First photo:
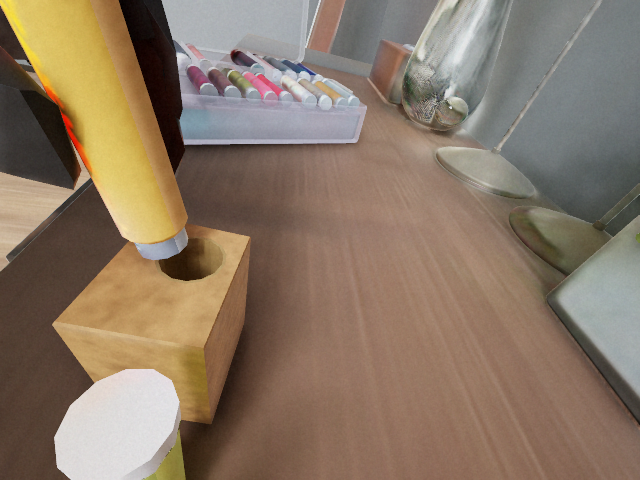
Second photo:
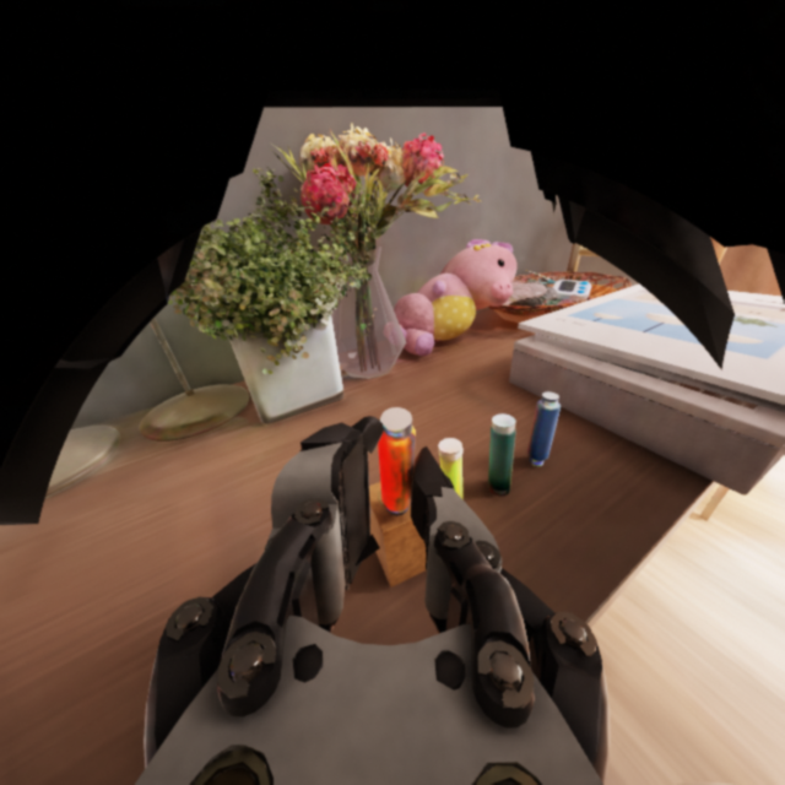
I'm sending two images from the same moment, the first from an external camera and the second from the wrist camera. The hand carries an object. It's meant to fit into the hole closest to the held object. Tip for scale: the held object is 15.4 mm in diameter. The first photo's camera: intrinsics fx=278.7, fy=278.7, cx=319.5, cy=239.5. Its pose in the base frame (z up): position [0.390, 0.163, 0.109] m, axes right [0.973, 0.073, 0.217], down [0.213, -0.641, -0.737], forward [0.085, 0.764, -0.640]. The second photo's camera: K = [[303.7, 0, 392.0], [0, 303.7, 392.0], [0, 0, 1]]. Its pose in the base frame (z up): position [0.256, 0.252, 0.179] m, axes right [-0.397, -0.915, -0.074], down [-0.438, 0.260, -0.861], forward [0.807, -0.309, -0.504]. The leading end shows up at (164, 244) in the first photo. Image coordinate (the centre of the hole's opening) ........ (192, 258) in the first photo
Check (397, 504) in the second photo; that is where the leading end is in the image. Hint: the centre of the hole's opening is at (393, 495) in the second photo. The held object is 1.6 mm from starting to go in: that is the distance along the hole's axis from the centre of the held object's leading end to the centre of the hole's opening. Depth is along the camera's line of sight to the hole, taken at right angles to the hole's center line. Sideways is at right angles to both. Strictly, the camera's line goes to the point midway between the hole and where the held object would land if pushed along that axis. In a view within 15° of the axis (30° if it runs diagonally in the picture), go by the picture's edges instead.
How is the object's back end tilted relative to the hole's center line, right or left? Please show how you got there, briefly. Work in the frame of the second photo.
Leading end at (397, 504)
50 mm back along its center line: (396, 440)
If it were straight, that would be at (389, 426)
The difference has a component of 5.3 px right
At about 2.39 px/mm, that's 5.3 / 2.39 = 2.2 mm
Its back end leans asin(2.2 / 50) = 3° that way, so its leading end points left
Answer: right

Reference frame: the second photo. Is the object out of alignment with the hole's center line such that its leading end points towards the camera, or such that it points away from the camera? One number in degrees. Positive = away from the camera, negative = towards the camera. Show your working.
If it were straight, the object would be seen about 39° from end-on
It's seen about 29° from end-on
Its back end leans 39 - 29 = 10° towards the camera, so its leading end points away from the camera
Answer: 10

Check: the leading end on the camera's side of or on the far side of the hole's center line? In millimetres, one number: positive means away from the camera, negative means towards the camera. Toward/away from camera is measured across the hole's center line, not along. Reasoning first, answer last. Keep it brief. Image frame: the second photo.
The second photo: leading end at (397, 504), hole at (393, 495)
The first photo: leading end at (164, 244), hole at (192, 258)
Let g be the gap along the axis, d the offset away from the second photo's camera, and s the offset to the right in the second photo
s ≈ 1.4 mm
In the second photo it looks -4.8 mm out along the axis: 0.66 g + 0.75 d = -4.8
In the first photo it looks 4.4 mm out along the axis: 0.7 g - 0.51 d - 0.5 s = 4.4
Solving: g = 1.6 mm, d = -7.8 mm
Answer: -7.8
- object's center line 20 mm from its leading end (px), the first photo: (135, 176)
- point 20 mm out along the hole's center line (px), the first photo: (185, 196)
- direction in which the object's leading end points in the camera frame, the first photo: [-0.03, 0.77, 0.63]
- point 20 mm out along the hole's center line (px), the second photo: (390, 467)
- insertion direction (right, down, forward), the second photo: [0.07, 0.86, 0.50]
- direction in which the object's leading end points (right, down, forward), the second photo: [0.02, 0.76, 0.65]
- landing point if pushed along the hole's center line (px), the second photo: (397, 506)
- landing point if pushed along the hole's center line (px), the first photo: (165, 248)
